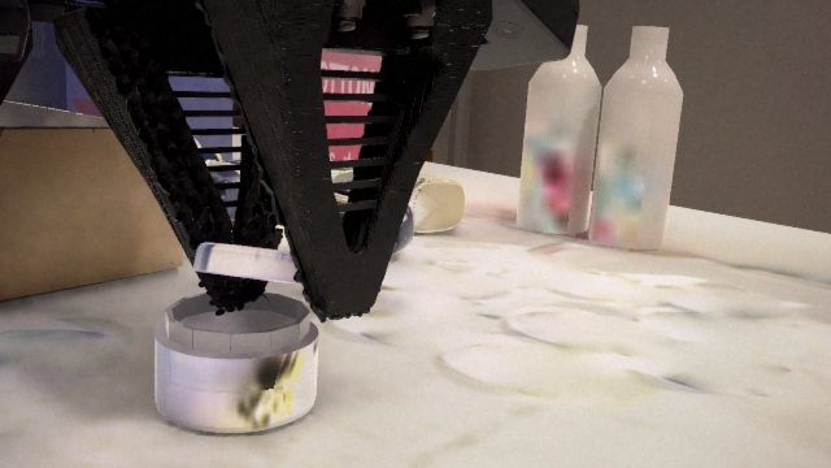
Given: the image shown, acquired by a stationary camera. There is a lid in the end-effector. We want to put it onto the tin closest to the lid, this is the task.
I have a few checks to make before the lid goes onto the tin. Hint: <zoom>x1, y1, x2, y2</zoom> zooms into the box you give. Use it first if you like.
<zoom>60, 30, 490, 460</zoom>
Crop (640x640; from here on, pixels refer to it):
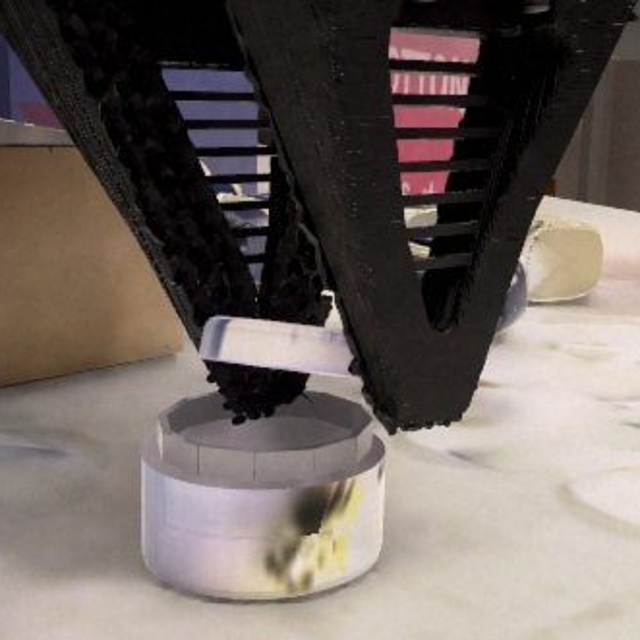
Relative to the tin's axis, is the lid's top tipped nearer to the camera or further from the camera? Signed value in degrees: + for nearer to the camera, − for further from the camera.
-16
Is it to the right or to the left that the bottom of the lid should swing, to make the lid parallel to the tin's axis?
right
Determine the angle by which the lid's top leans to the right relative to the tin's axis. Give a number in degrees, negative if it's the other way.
+7
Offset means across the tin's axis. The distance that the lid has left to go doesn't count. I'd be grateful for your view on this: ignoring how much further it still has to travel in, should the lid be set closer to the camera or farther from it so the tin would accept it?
farther
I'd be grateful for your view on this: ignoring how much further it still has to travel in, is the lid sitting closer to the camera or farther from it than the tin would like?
closer
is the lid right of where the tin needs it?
yes
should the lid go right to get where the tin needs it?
no
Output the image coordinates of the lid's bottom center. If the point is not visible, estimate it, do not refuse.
(330, 375)
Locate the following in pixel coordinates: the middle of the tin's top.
(266, 416)
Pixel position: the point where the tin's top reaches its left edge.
(156, 416)
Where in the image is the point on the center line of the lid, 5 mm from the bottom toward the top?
(334, 345)
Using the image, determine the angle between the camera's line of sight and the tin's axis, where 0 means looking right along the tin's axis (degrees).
72
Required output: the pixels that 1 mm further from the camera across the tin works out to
1.8
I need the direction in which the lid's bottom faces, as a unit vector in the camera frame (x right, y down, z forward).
[-0.13, 0.99, -0.08]
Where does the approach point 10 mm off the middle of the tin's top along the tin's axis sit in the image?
(266, 359)
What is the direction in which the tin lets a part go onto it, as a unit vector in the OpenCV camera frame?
[-0.06, 0.98, 0.21]
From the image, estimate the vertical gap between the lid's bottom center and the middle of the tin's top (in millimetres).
9.1
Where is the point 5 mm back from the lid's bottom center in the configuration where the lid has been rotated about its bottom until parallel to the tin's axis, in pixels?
(331, 346)
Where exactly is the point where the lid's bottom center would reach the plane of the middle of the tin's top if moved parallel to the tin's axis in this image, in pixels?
(329, 428)
